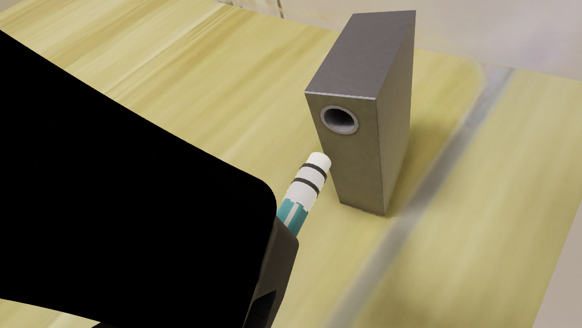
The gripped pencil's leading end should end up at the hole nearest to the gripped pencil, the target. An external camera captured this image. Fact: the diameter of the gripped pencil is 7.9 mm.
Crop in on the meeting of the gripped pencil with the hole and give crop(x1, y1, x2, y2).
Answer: crop(250, 90, 400, 240)
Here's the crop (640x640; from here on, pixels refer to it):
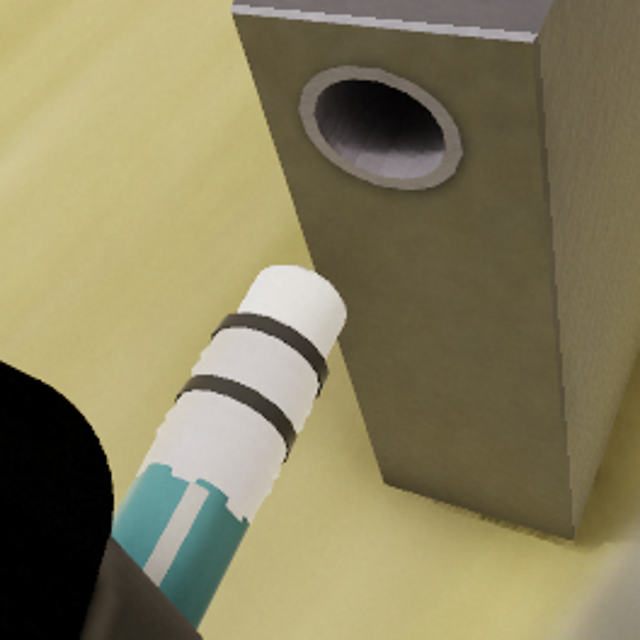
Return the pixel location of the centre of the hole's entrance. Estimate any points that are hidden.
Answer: [378, 130]
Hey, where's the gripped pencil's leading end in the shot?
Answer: [304, 292]
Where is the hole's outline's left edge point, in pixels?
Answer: [315, 100]
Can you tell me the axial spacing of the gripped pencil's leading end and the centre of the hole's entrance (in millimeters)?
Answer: 14.9
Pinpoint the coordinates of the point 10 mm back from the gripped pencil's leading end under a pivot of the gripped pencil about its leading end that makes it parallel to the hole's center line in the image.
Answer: [242, 414]
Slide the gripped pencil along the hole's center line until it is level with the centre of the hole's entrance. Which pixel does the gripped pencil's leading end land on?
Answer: [384, 133]
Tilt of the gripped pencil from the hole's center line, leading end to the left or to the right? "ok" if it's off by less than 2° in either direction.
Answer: ok
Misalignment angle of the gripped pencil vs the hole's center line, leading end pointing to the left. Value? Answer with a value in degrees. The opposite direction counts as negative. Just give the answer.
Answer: -1
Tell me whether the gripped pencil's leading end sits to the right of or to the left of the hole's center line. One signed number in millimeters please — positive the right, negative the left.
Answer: 0.5
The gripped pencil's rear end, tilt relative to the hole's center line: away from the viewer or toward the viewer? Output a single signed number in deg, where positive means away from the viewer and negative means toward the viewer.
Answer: -3
